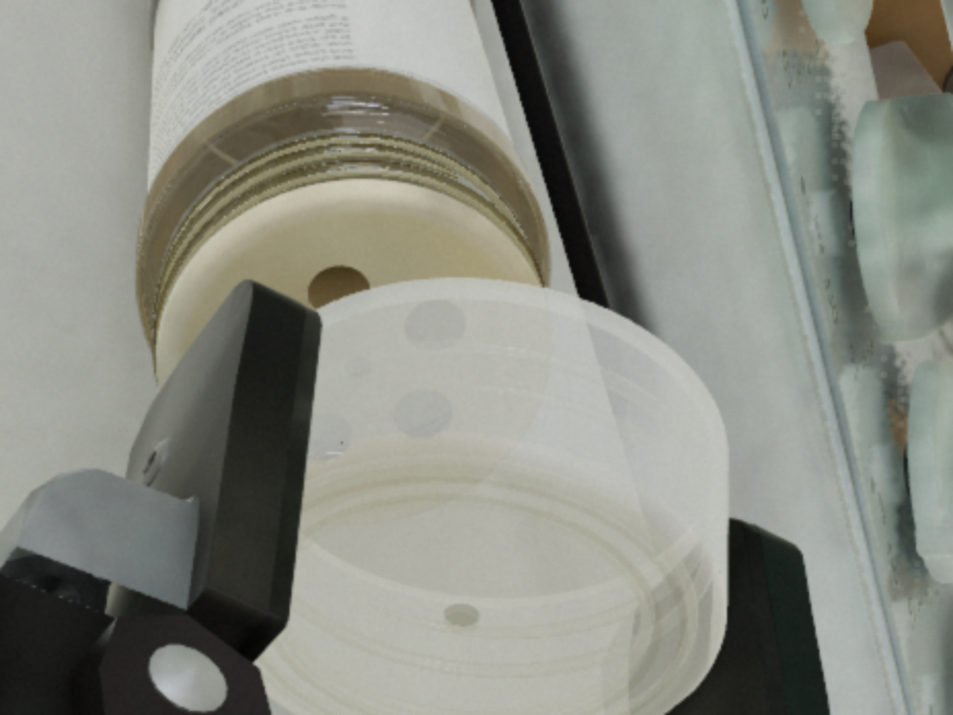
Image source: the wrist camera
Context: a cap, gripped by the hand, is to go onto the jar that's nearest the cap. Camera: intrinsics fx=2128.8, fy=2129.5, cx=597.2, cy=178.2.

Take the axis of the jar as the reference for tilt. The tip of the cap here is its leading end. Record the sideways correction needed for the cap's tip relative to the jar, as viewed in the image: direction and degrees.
Left, 13.2°

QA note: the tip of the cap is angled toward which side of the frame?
Right

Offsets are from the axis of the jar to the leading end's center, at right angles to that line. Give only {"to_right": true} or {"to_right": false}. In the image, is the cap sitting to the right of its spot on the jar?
{"to_right": true}

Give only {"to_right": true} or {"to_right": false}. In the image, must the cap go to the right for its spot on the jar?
{"to_right": false}

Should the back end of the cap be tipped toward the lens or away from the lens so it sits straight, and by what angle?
Toward the lens, 14.8°

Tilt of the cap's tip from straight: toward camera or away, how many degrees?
Toward, 14.8°

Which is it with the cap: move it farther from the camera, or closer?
Move it farther from the camera, 4.9 mm.
